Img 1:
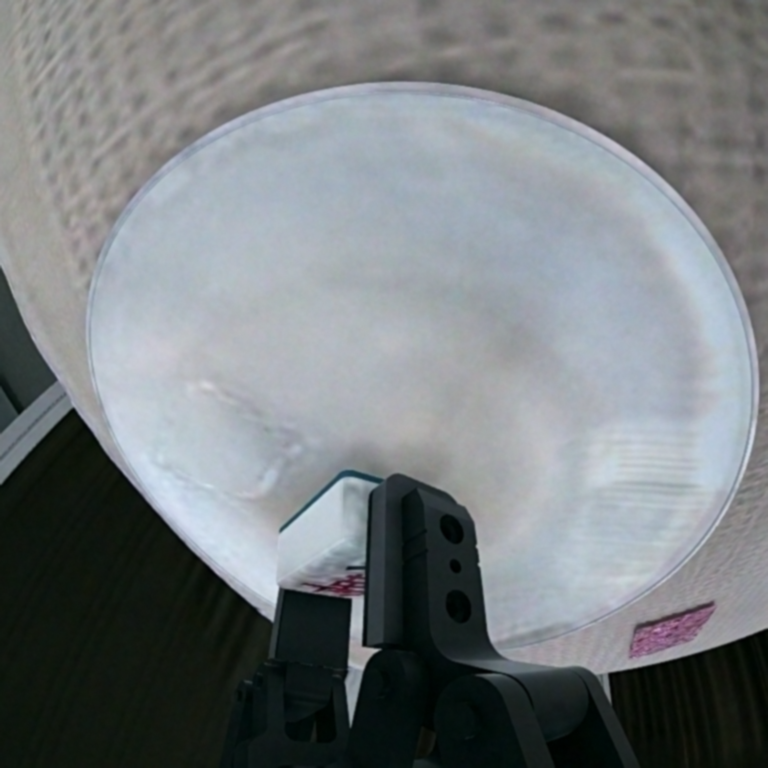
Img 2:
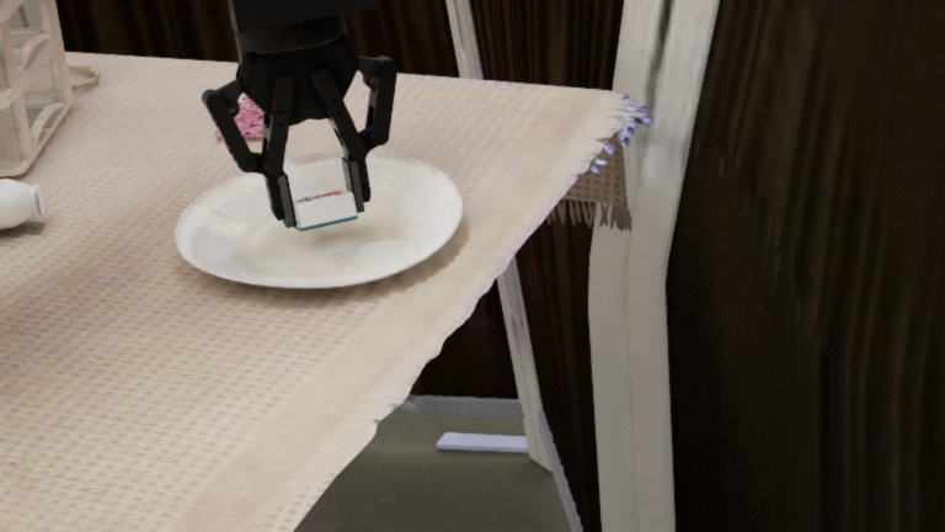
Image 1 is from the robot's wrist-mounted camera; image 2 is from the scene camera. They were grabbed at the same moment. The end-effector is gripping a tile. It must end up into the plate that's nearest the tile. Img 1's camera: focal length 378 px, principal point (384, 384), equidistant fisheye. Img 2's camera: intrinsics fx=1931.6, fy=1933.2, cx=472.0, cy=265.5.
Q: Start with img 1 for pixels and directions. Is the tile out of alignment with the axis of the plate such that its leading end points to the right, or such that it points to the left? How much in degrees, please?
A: Left, 16°
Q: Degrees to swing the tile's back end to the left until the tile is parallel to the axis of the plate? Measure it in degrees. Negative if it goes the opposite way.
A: 16
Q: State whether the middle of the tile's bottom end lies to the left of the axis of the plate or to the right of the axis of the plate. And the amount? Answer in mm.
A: Left, 1 mm
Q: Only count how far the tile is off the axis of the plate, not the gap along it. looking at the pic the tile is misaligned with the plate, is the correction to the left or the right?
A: to the right
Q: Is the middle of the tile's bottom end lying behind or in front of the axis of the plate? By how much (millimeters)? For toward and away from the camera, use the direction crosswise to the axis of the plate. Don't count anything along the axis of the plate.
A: Behind, 1 mm
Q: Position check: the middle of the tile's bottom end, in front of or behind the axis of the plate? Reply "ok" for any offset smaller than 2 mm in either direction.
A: ok
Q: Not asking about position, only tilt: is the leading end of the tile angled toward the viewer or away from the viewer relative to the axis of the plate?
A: Toward
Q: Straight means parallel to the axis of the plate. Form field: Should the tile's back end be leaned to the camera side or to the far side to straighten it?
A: The back end should be leaned 6° to the camera side.
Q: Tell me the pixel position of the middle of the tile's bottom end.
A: (359, 515)
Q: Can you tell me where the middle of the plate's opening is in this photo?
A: (368, 500)
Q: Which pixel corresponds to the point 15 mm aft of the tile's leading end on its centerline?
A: (361, 565)
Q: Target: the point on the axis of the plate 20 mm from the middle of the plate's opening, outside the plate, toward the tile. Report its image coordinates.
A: (351, 559)
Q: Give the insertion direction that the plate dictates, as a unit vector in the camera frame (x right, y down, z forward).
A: [0.19, -0.57, 0.80]
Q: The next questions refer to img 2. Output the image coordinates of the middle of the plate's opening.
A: (323, 229)
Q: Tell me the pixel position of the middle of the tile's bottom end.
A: (325, 222)
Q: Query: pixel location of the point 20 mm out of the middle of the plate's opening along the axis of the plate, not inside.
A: (320, 203)
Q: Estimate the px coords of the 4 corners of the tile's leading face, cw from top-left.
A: (291, 227), (350, 214), (359, 218), (299, 232)
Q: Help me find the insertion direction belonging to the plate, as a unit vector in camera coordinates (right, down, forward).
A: [0.08, 0.89, 0.44]
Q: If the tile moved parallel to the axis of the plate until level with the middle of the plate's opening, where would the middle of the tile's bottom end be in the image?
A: (326, 229)
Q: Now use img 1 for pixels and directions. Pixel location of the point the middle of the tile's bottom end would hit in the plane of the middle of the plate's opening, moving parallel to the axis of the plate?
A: (363, 501)
